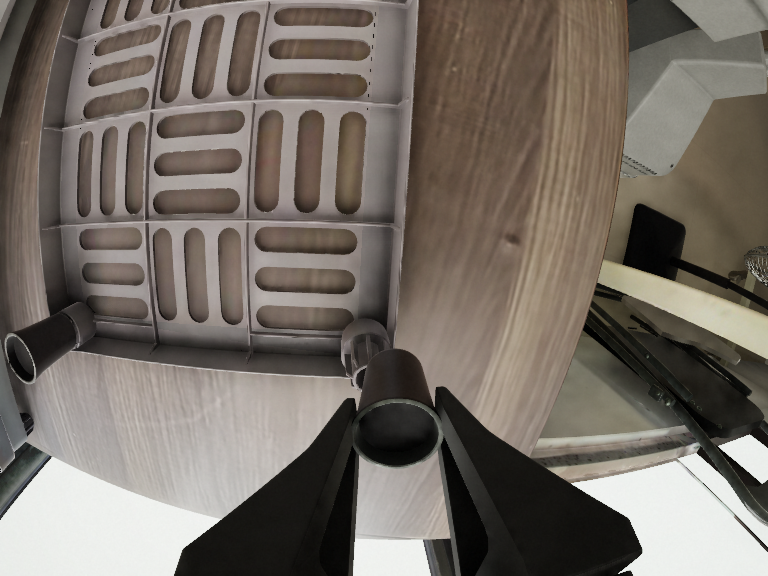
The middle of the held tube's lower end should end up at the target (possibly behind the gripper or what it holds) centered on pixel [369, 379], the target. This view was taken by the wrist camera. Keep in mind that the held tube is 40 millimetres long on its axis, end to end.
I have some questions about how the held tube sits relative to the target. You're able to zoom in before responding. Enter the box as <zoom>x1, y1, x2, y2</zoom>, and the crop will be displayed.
<zoom>340, 320, 480, 460</zoom>
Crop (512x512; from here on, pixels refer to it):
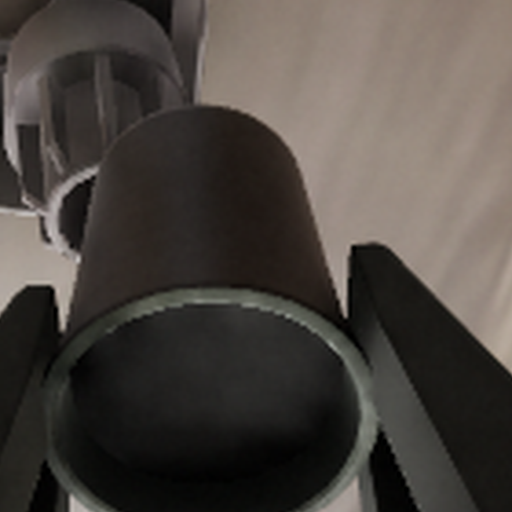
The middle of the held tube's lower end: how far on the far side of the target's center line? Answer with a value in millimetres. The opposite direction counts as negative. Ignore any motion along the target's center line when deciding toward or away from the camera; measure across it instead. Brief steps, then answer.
Leading end at (198, 192), target at (108, 217)
Gap along the axis ≈ 3.9 mm
Pushed straight on, it lands at (193, 175)
Its miss has a component of 24.1 px toward the camera
Scale that way ≈ 7.75 px/mm
Offset = 24.1 / 7.75 = 3.1 mm
Answer: -3.1
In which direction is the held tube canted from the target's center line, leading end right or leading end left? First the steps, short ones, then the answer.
Leading end at (198, 192)
30 mm back along its center line: (205, 356)
If it were straight, that would be at (243, 355)
The difference has a component of 37.7 px left
At about 11.5 px/mm, that's 37.7 / 11.5 = 3.3 mm
Its rear end leans asin(3.3 / 30) = 6° that way, so its leading end points right
Answer: right
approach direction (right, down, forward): [-0.11, -0.26, 0.96]
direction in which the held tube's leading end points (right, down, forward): [0.00, -0.26, 0.97]
